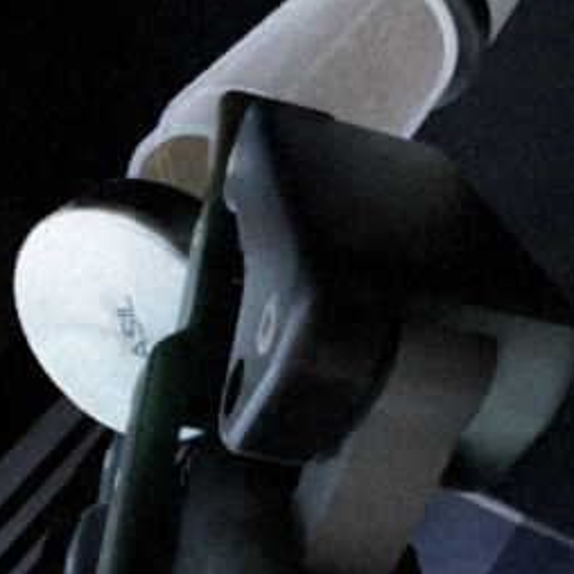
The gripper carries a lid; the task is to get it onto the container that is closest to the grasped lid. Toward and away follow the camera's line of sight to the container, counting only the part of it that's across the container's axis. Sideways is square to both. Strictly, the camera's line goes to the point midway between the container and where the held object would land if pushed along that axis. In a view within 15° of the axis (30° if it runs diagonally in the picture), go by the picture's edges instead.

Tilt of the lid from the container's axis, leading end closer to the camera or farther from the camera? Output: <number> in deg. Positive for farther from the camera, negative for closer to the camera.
+5.3
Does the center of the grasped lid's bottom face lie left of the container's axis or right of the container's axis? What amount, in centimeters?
0.30 cm right
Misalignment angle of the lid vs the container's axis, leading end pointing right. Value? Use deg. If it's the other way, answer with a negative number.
+4.3
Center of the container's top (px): [213, 215]
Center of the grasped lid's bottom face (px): [164, 294]
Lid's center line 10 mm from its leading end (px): [131, 323]
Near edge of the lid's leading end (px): [233, 221]
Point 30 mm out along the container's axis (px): [127, 307]
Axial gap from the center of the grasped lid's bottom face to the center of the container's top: 2.40 cm
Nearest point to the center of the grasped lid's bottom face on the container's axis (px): [146, 287]
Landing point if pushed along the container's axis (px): [230, 221]
